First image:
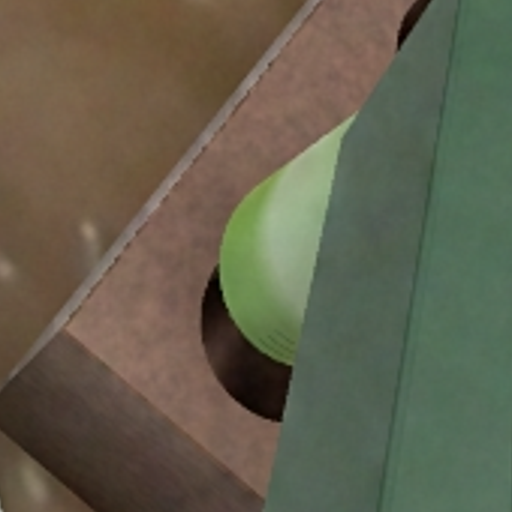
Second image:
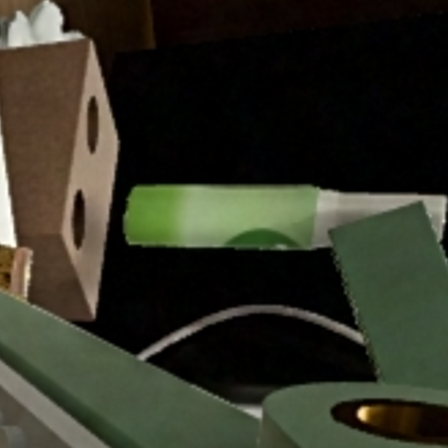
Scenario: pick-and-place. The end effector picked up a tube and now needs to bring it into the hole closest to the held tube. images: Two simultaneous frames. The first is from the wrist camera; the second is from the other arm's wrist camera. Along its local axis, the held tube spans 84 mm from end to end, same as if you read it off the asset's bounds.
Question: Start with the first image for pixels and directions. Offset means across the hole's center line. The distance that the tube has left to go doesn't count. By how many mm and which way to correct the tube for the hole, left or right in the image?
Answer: 4.3 mm right

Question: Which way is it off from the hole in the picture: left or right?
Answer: Left

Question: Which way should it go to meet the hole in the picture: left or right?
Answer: Right

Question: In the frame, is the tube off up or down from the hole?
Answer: up
